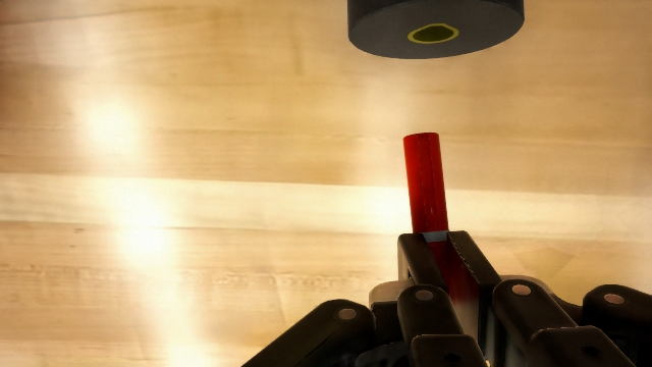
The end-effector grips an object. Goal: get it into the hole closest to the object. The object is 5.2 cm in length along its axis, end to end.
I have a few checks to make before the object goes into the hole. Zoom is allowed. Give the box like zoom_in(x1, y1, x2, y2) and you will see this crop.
zoom_in(230, 0, 560, 330)
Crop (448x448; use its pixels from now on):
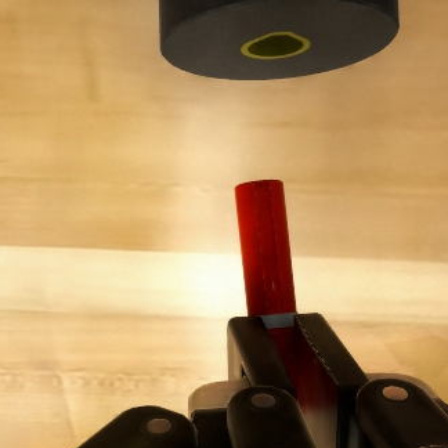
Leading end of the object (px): (258, 183)
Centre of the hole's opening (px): (275, 46)
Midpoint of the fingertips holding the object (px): (272, 351)
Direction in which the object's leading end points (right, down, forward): [-0.09, -0.99, 0.09]
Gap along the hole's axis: 32.2 mm
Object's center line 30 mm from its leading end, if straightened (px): (262, 313)
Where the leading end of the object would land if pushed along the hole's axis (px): (254, 48)

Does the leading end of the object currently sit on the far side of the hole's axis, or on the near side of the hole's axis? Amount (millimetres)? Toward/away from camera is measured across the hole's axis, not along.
Far side, 0.3 mm

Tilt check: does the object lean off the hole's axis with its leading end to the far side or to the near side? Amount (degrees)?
Far side, 1°

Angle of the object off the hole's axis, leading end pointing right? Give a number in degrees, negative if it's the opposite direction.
-4

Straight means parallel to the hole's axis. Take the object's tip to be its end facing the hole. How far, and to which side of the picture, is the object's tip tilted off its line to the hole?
4° to the left
